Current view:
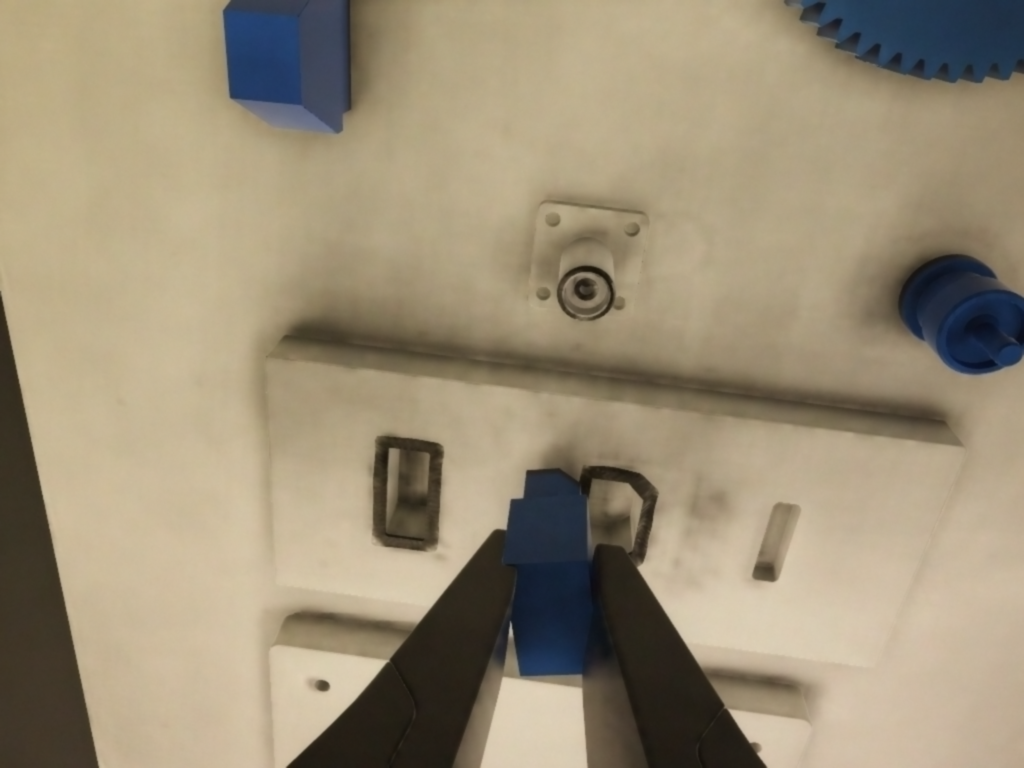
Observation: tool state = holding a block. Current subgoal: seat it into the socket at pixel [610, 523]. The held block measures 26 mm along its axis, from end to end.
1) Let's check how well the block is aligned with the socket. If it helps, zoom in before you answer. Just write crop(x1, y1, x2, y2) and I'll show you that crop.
crop(410, 390, 720, 700)
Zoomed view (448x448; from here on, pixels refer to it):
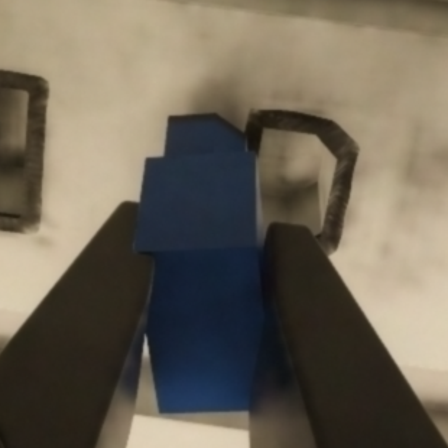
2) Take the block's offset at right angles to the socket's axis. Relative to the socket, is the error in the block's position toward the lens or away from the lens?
Toward the lens
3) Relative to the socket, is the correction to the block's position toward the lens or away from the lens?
Away from the lens
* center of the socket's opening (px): (289, 193)
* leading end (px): (213, 175)
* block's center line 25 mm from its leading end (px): (206, 323)
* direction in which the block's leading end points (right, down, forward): [0.08, -0.45, 0.89]
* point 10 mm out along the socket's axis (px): (291, 246)
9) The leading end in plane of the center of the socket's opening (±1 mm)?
no
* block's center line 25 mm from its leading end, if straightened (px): (203, 324)
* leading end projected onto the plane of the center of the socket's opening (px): (214, 158)
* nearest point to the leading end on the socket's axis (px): (290, 210)
